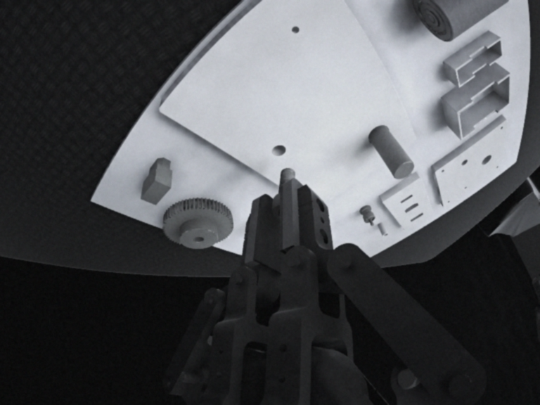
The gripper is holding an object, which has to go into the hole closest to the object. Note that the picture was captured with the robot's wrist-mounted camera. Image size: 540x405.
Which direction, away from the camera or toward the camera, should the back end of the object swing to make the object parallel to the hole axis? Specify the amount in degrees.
Unclear from this view: probably between 1° away and 30° away. I'd look again from closer, or from another side.
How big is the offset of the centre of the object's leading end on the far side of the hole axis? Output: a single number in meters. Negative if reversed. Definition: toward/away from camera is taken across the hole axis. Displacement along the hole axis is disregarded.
-0.006
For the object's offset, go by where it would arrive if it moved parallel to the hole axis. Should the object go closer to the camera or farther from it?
Farther
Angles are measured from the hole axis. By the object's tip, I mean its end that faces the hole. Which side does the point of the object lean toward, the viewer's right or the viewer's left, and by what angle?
The viewer's right, 16°
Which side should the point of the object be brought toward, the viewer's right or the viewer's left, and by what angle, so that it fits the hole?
The viewer's left, 16°
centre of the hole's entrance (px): [278, 150]
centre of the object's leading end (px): [288, 173]
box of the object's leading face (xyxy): [280, 167, 295, 178]
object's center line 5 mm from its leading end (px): [287, 179]
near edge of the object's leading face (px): [286, 167]
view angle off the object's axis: 43°
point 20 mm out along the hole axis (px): [286, 173]
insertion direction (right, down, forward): [-0.19, -0.78, 0.60]
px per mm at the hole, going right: 1.6
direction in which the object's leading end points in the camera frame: [0.11, -0.76, 0.64]
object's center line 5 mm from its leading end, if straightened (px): [290, 179]
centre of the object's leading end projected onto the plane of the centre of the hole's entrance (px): [278, 144]
